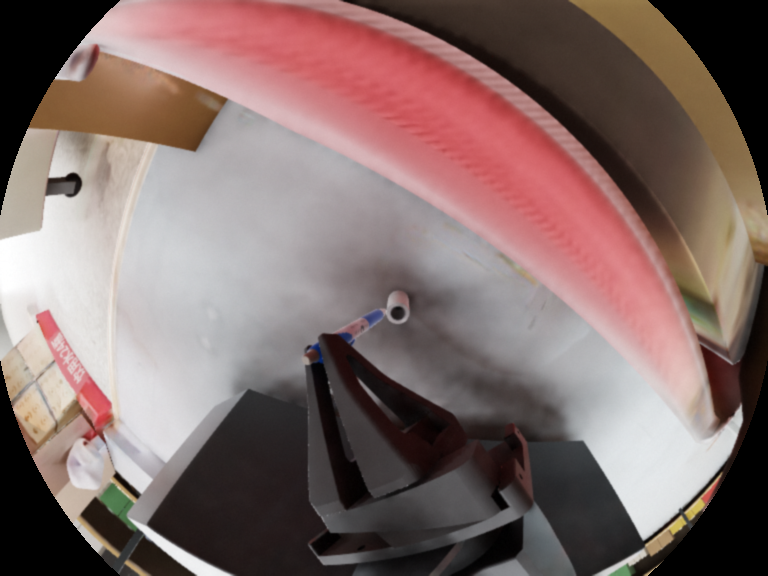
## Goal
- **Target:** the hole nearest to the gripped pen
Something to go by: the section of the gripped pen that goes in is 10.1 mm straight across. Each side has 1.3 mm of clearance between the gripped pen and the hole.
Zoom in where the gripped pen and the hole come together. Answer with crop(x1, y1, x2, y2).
crop(340, 260, 440, 360)
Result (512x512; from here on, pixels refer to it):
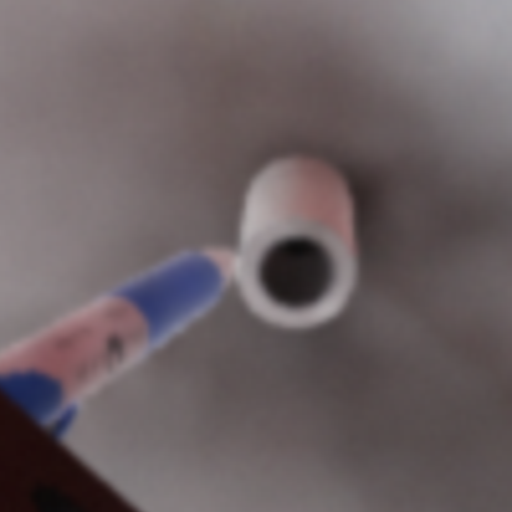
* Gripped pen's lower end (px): (225, 260)
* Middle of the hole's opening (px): (296, 273)
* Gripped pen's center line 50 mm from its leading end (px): (139, 317)
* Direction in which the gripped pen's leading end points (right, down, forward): [0.25, -0.08, 0.97]
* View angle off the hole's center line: 20.7°
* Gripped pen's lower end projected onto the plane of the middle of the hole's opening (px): (226, 255)
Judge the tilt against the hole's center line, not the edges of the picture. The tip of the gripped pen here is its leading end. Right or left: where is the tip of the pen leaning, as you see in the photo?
right
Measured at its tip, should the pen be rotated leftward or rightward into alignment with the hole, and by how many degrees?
Leftward, 11.8°
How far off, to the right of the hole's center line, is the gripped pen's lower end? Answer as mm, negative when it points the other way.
-13
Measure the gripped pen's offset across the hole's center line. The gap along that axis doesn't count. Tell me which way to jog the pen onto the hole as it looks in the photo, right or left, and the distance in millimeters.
Right, 13 millimeters
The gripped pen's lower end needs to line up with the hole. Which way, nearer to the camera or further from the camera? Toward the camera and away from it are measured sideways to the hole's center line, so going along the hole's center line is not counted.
Further
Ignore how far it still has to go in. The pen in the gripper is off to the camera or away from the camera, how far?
To the camera, 2 mm.
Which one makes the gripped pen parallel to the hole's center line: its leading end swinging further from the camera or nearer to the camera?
Nearer
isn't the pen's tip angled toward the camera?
no
